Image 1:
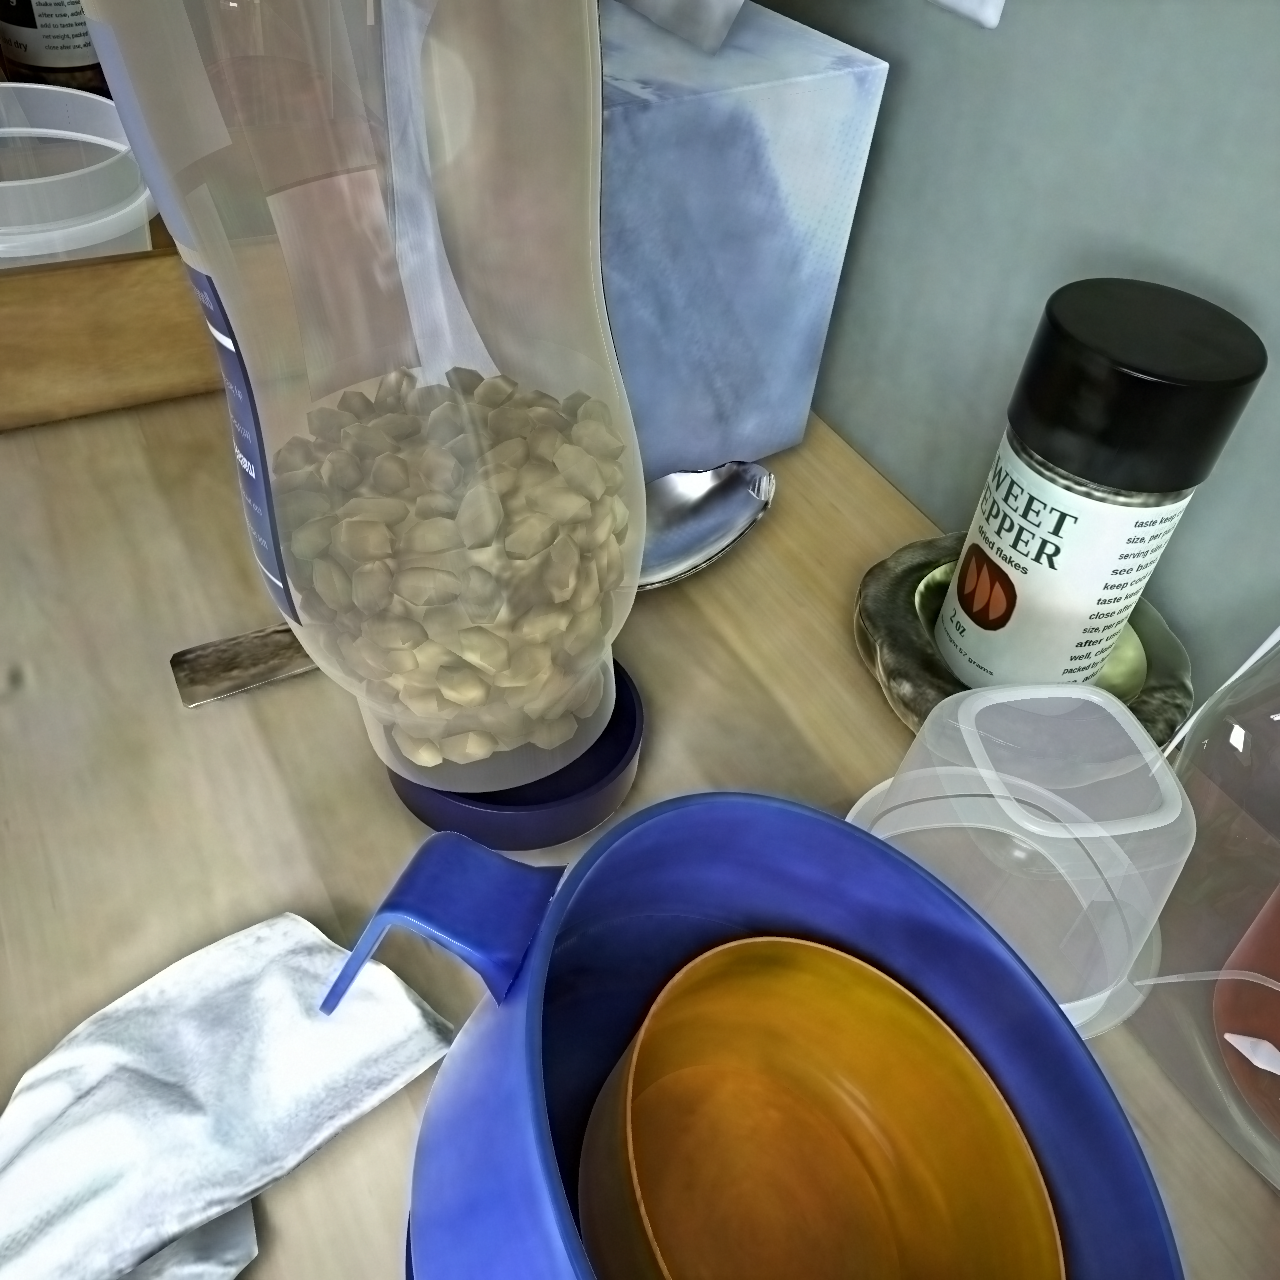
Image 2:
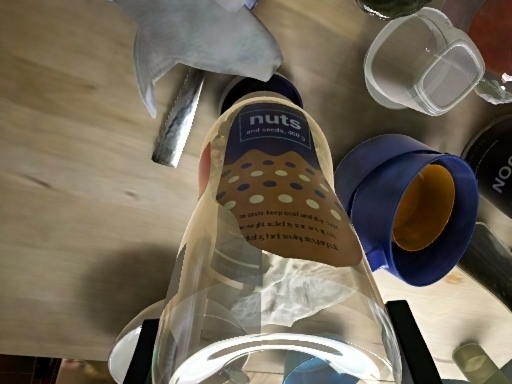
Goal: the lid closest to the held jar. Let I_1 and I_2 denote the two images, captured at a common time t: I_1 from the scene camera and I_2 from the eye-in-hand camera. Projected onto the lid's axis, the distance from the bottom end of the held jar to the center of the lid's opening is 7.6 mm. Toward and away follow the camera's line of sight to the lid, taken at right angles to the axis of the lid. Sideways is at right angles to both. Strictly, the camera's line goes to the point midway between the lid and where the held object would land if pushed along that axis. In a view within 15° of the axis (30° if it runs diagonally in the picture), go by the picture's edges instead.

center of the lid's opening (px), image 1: (515, 709)
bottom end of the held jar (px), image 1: (492, 702)
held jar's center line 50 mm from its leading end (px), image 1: (460, 531)
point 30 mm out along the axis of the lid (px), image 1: (519, 622)
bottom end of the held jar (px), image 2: (263, 129)
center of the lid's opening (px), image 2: (262, 116)
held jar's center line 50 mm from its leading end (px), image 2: (264, 160)
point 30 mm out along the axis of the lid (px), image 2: (271, 130)
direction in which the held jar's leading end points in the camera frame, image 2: [0.00, -0.56, 0.83]
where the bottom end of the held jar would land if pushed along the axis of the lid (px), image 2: (261, 125)
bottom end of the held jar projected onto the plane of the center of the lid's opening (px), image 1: (491, 723)

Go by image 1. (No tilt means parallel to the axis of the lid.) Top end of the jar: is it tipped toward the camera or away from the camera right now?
away

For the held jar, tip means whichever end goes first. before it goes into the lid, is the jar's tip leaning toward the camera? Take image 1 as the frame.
yes

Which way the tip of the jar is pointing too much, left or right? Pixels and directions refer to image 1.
It points too much to the right.

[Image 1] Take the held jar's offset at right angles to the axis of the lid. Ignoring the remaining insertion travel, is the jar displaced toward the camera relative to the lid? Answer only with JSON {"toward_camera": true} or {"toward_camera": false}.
{"toward_camera": true}

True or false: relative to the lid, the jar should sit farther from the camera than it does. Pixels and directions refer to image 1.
True

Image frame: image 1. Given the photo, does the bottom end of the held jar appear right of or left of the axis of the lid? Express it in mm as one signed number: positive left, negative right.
+6

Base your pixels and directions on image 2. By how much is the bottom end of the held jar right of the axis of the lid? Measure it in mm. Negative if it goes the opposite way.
-5

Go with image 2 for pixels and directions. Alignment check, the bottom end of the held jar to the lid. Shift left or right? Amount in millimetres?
right, 5 mm
